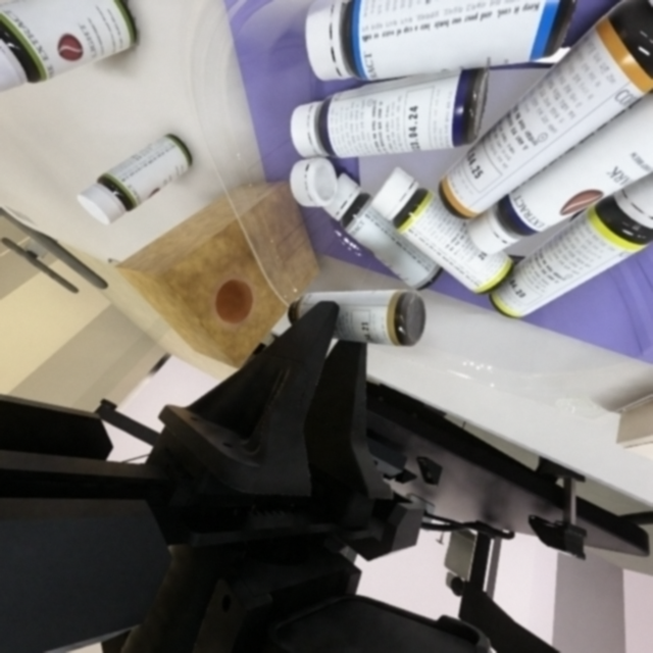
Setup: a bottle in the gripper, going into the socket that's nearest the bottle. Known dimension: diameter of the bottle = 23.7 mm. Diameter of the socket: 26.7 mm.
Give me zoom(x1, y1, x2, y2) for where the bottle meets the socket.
zoom(100, 170, 460, 530)
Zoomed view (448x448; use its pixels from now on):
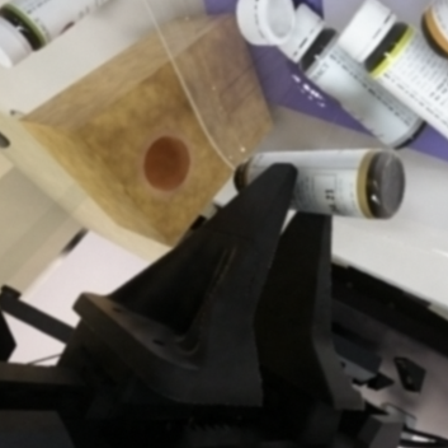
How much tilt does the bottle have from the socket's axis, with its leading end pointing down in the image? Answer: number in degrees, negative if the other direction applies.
+6.8
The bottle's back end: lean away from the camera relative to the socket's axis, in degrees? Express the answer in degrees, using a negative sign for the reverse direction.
-10.5
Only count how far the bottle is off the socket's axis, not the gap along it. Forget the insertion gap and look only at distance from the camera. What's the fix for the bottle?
Move it toward the camera.
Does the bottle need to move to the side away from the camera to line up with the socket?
No
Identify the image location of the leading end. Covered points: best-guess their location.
(246, 179)
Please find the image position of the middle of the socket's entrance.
(168, 164)
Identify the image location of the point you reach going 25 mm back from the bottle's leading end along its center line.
(288, 180)
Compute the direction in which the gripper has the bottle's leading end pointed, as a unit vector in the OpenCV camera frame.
[-0.75, -0.06, 0.66]
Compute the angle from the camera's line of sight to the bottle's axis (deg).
42.9
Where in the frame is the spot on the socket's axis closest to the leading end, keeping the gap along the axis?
(224, 176)
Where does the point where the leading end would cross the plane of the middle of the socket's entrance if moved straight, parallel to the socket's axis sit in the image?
(192, 167)
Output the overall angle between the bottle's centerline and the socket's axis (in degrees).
12.5
